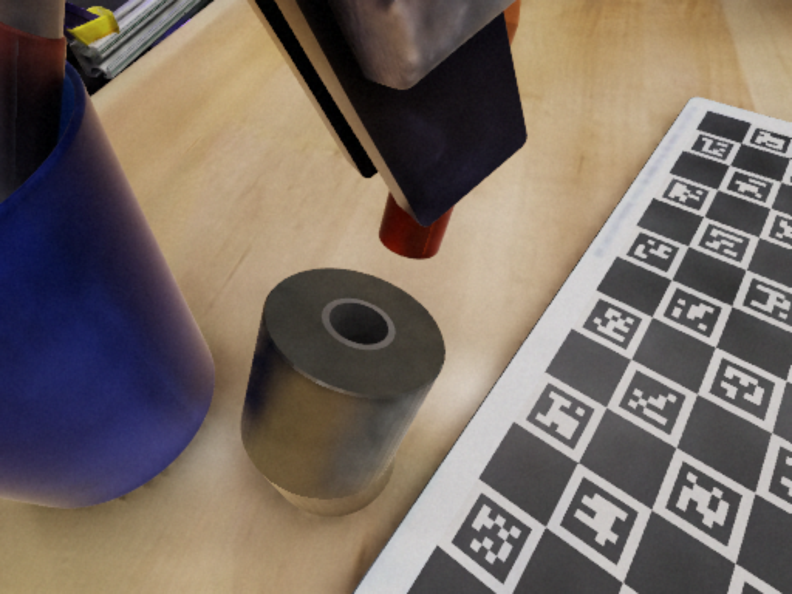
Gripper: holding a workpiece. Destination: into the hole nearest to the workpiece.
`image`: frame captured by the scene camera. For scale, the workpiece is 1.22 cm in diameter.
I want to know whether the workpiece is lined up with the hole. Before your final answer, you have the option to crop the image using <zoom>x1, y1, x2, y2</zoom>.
<zoom>250, 190, 460, 400</zoom>
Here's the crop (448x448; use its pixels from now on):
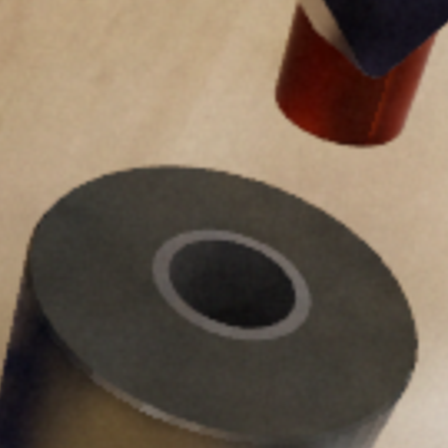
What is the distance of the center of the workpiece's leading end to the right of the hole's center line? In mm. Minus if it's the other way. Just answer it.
3.6
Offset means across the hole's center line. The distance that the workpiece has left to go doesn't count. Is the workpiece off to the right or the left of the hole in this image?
The right
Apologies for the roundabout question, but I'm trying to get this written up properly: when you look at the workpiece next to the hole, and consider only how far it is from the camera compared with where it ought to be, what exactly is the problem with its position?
It's too close to the camera
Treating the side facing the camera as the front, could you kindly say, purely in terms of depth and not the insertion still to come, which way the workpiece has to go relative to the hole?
Toward the back
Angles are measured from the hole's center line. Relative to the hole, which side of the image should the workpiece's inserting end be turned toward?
Left
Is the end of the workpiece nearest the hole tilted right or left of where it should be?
right
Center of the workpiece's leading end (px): (338, 112)
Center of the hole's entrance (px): (233, 281)
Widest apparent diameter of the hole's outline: 132 px
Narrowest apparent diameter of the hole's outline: 82 px
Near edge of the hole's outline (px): (216, 322)
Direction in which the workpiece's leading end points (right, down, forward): [-0.24, 0.78, 0.58]
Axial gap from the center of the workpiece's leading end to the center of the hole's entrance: 24.7 mm
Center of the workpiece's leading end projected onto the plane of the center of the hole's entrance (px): (259, 308)
